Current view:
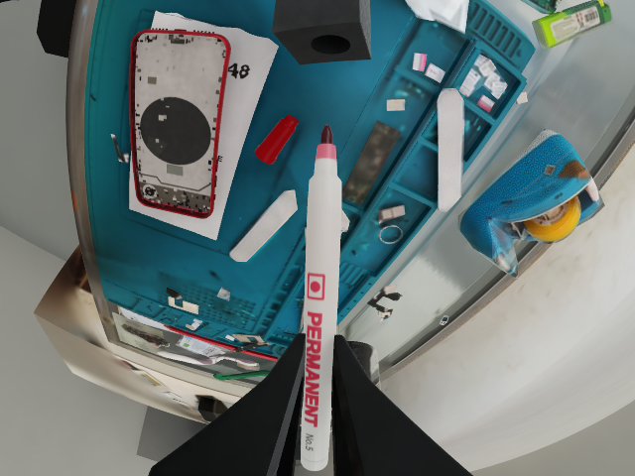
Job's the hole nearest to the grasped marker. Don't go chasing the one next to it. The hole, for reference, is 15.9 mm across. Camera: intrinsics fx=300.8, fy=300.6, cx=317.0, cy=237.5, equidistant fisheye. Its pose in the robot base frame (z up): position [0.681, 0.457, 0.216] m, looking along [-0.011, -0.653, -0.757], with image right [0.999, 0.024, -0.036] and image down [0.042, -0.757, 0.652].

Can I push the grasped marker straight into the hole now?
No. Swing the grasped marker's tail end 5° away from the camera, pivoting on its leading end. Then guide it straight in.
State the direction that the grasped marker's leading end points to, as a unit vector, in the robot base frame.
[-0.01, 0.77, -0.64]
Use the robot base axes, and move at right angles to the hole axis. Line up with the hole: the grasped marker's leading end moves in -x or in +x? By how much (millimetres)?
+x, 0.2 mm
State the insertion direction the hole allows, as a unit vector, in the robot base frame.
[0.00, 0.82, -0.57]
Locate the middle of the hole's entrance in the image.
(330, 45)
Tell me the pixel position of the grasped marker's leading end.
(327, 124)
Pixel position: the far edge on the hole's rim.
(330, 54)
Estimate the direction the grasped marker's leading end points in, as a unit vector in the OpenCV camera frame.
[0.04, -1.00, -0.02]
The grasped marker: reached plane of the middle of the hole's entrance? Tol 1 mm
No
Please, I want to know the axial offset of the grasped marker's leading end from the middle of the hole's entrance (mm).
35.0 mm
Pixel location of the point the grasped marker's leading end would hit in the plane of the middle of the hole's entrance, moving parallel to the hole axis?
(330, 44)
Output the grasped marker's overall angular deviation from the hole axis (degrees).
5°
